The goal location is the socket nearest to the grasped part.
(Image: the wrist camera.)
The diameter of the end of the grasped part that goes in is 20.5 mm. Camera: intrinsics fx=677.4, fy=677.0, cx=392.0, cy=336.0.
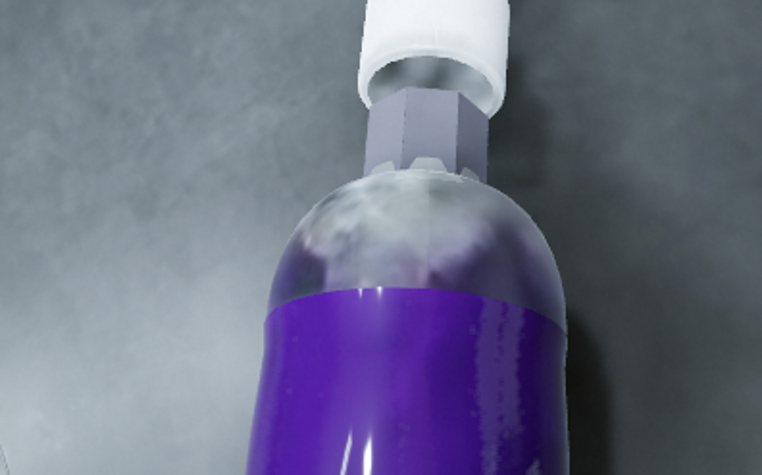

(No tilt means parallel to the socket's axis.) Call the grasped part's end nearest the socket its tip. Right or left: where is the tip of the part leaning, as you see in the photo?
left
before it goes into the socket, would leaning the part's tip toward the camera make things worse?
no
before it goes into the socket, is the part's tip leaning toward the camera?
no
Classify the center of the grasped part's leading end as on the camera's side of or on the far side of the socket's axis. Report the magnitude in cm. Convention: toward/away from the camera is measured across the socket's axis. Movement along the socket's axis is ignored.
0.3 cm to the camera's side
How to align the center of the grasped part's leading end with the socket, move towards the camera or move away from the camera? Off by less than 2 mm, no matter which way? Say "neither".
Away
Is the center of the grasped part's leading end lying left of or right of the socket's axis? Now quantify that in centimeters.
0.0 cm
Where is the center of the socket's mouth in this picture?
[430, 96]
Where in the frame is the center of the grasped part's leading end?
[426, 125]
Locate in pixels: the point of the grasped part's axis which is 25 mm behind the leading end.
[419, 255]
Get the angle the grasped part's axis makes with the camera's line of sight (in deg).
55
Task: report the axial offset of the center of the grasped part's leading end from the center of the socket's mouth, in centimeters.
0.8
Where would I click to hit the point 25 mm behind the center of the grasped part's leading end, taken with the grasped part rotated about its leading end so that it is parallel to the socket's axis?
[415, 258]
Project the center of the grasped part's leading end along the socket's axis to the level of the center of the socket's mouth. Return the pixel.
[430, 87]
